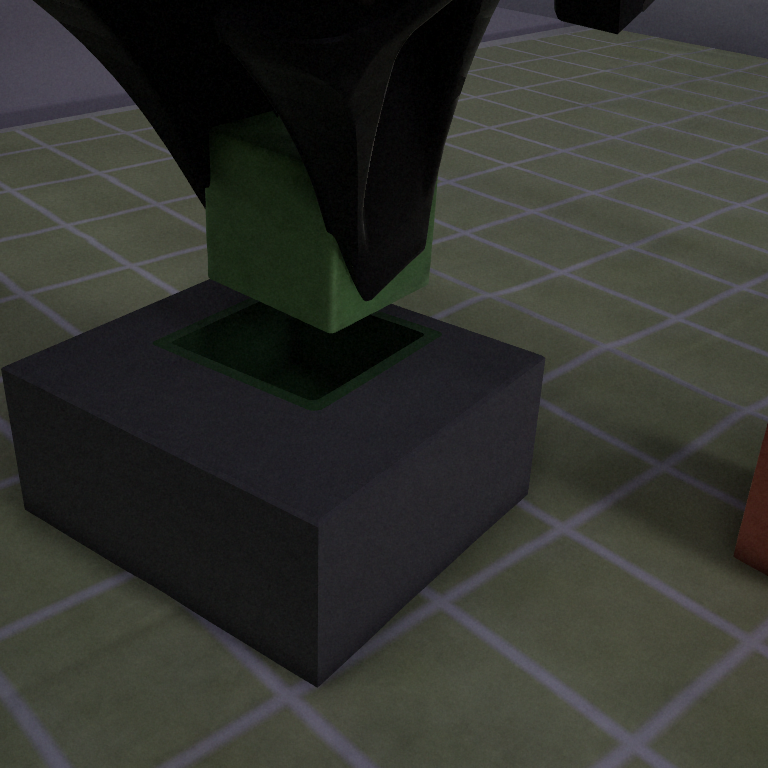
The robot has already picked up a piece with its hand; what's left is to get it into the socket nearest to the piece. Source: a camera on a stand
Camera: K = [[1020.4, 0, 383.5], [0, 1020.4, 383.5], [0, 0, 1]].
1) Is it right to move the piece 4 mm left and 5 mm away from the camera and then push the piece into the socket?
No. That move goes the wrong way. Tilt the piece's back end 3° left and 2° away from the camera, pivoting on its lower end. Shift the piece 4 mm left and 5 mm towards the camera. Then guide it straight in.

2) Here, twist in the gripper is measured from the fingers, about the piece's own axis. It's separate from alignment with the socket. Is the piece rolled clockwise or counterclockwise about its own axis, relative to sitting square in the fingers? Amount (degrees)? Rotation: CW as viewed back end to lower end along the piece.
1° clockwise

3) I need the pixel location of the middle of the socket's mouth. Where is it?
[300, 338]

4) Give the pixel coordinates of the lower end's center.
[320, 280]

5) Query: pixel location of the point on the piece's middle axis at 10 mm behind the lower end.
[322, 238]

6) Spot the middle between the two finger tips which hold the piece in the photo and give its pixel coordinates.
[332, 242]

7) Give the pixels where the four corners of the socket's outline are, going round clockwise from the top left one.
[170, 342], [290, 286], [426, 334], [313, 403]

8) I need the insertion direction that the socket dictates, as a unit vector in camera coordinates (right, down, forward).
[-0.04, 0.87, 0.49]

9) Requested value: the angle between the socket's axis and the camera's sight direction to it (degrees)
63

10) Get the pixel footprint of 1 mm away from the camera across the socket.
2.0

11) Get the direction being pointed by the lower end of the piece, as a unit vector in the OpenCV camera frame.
[-0.09, 0.85, 0.52]

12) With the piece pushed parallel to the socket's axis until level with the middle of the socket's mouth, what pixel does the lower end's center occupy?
[319, 328]
